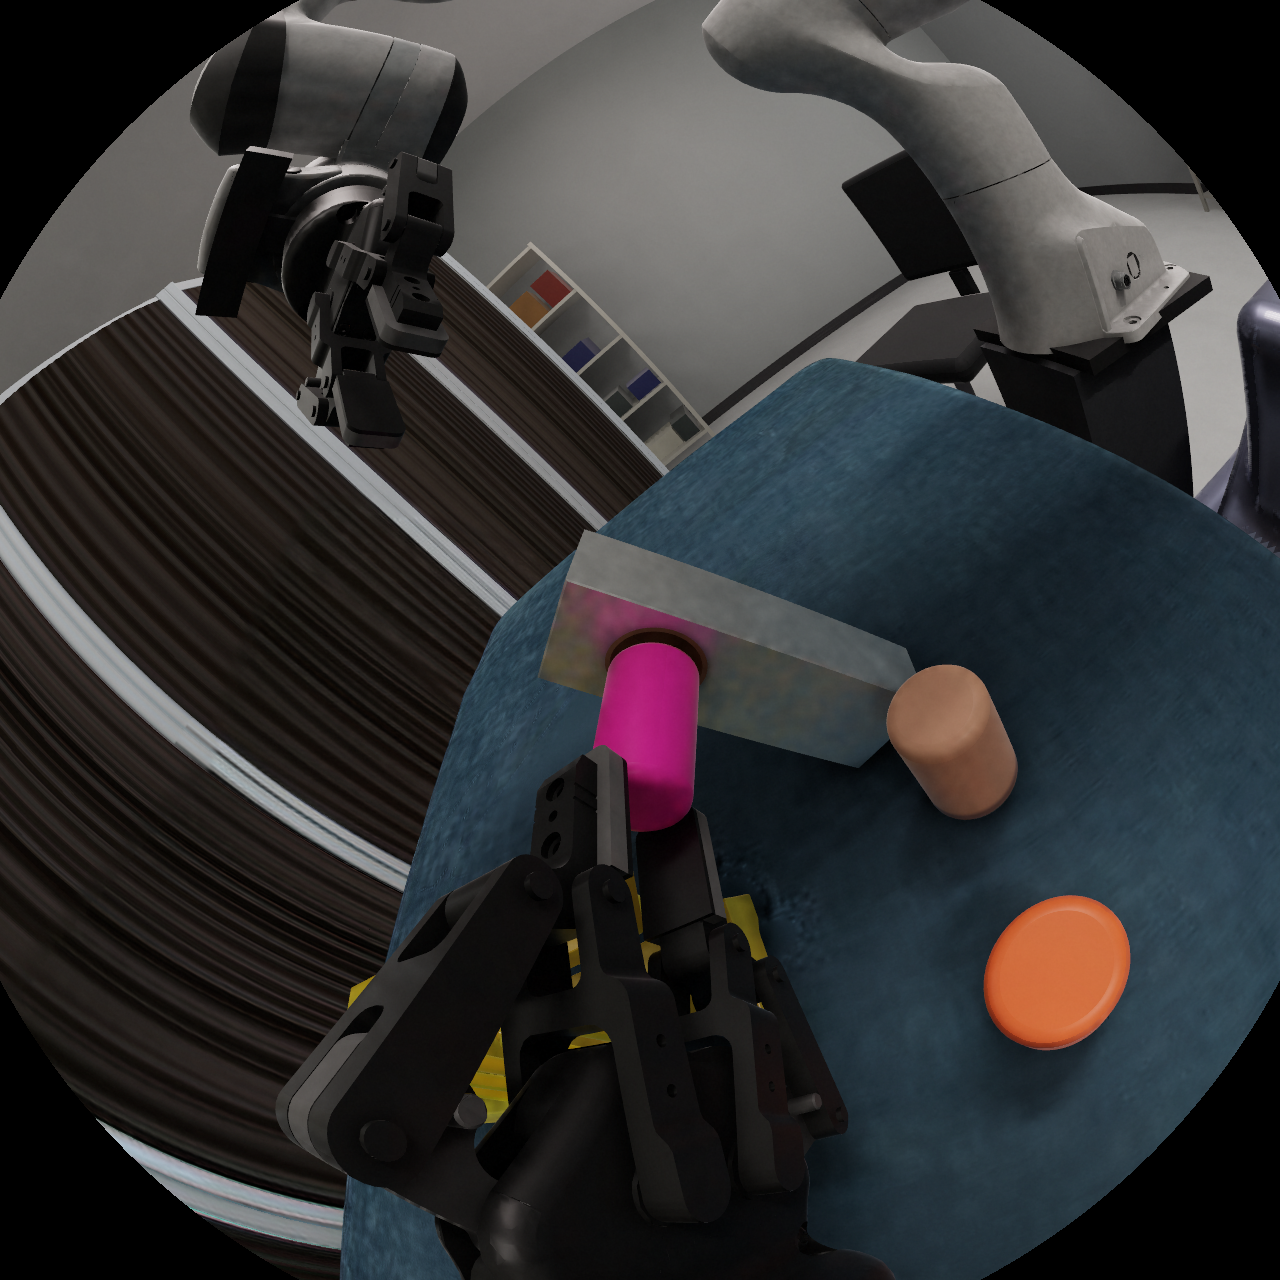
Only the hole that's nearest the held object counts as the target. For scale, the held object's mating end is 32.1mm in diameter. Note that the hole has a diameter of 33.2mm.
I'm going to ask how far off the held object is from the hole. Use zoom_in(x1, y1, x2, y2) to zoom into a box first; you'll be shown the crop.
zoom_in(470, 510, 800, 840)
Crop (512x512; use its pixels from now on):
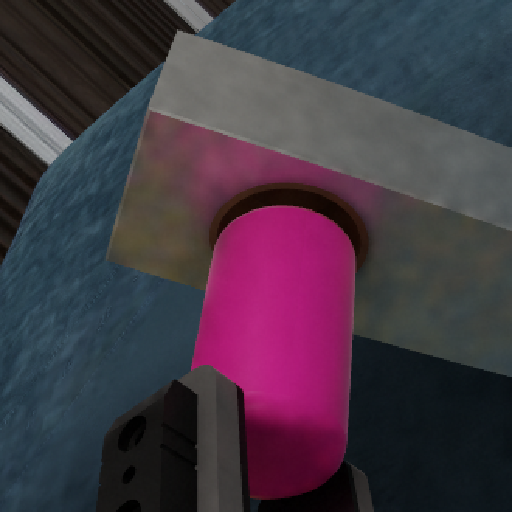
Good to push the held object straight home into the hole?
Not yet. Tilt the held object's tail end 4.5° further from the camera, pivoting on its leading end. Move the held object 0.5 mm to the right and 1.6 mm further from the camera. Then guide it straight in.
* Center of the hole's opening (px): [288, 243]
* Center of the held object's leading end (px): [284, 261]
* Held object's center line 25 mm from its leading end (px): [279, 344]
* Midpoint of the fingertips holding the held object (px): [251, 471]
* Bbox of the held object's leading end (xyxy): [213, 205, 355, 311]
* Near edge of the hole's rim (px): [294, 188]
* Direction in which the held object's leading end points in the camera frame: [0.06, -0.60, 0.80]
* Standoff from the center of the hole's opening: 7.6 mm
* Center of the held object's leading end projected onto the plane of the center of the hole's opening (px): [286, 237]
